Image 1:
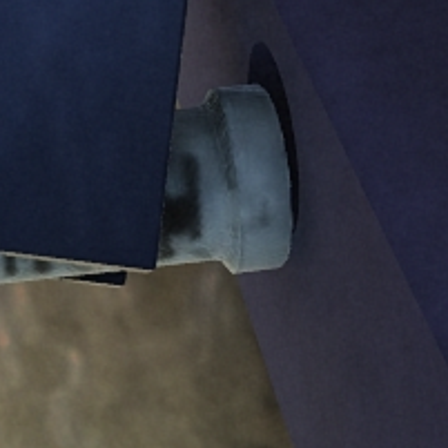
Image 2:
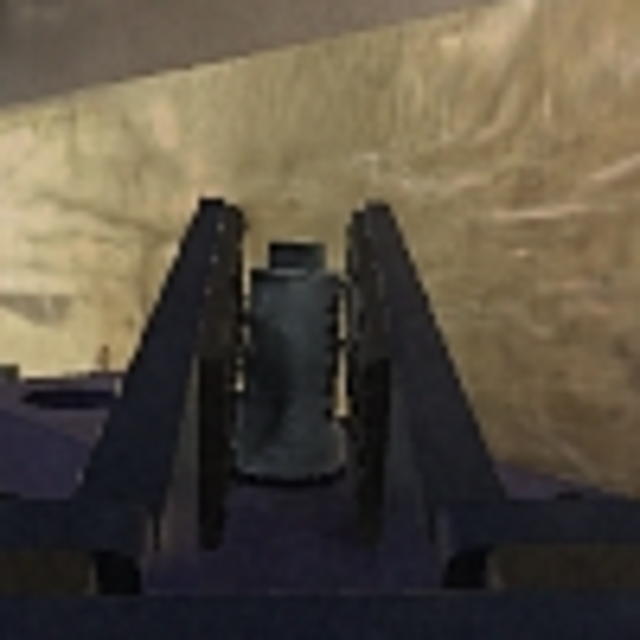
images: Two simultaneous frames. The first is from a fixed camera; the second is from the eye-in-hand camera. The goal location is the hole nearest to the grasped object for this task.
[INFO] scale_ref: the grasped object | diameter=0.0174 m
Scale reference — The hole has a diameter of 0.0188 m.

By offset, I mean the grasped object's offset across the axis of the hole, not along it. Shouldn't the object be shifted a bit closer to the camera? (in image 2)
Yes
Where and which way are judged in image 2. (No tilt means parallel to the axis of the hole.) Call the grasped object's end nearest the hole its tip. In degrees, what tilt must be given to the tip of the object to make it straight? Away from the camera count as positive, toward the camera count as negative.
-2°
